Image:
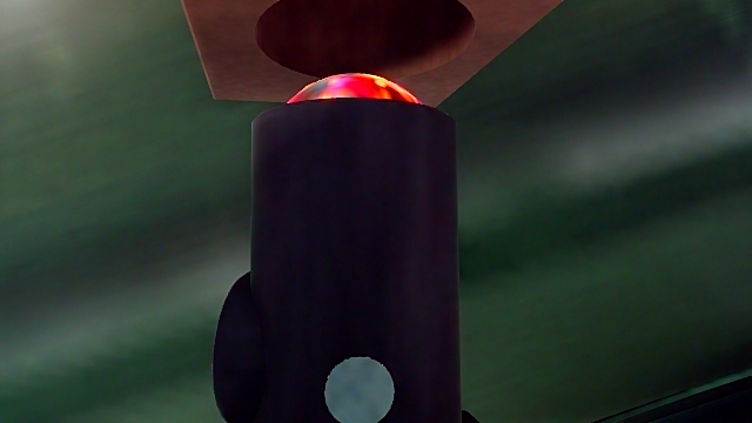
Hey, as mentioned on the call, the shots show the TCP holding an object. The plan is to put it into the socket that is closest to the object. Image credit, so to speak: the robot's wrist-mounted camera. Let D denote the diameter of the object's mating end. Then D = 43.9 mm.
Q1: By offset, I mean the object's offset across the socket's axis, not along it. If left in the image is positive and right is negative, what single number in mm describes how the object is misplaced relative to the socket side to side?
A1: +2.7 mm

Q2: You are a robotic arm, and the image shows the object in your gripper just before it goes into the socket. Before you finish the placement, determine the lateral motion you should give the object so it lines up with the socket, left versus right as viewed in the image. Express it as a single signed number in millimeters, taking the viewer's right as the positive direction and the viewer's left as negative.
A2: +2.7 mm
